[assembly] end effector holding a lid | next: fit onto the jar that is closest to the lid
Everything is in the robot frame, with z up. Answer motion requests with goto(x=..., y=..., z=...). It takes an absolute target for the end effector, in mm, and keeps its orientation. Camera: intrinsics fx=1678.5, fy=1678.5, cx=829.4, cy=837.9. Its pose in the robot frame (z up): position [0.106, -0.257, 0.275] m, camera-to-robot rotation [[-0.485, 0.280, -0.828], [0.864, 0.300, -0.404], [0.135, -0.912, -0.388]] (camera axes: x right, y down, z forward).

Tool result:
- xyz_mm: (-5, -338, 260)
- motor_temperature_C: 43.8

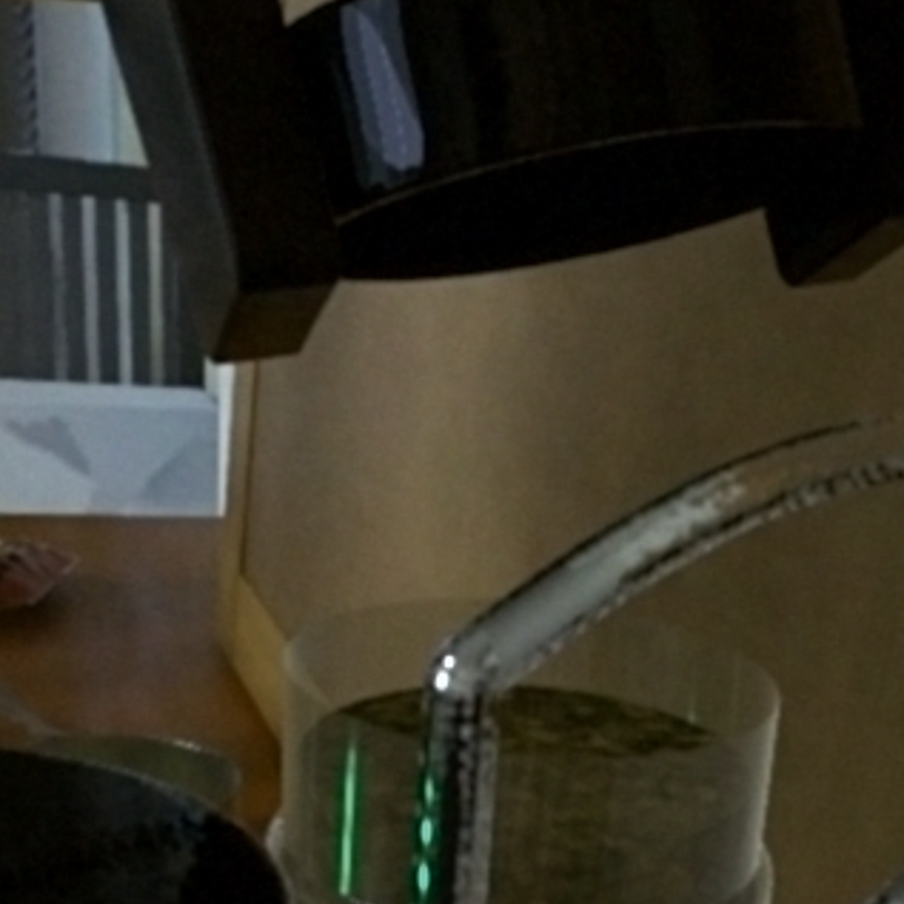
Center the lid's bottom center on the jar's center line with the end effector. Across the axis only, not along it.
goto(x=1, y=-335, z=260)

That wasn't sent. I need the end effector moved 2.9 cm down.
goto(x=-5, y=-338, z=231)
